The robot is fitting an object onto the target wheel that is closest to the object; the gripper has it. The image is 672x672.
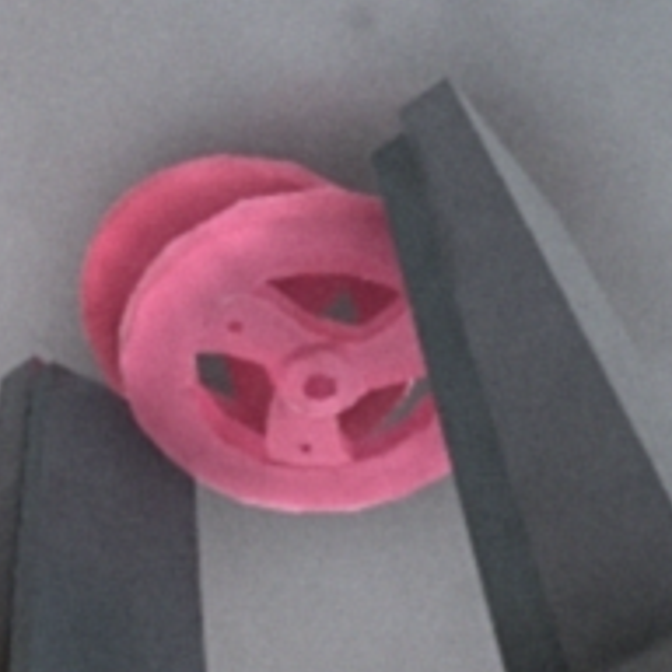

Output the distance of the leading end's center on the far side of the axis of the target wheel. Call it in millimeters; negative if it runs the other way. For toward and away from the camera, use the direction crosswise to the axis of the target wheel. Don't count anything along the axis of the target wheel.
-4.8
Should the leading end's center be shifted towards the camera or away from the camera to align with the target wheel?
Away
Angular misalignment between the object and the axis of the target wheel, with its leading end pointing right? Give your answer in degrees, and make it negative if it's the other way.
-11
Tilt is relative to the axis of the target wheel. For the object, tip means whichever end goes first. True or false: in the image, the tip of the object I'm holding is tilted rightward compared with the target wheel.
False
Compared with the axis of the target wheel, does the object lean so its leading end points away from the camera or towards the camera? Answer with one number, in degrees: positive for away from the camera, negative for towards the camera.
-3
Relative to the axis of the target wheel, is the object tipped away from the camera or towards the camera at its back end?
Away
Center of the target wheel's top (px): (243, 336)
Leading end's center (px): (318, 346)
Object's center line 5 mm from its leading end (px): (320, 388)
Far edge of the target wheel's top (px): (205, 462)
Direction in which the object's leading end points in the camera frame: [-0.08, -0.47, 0.88]
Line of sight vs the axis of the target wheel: 35 degrees
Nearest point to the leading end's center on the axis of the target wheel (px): (230, 369)
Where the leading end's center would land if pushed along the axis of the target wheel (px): (326, 313)
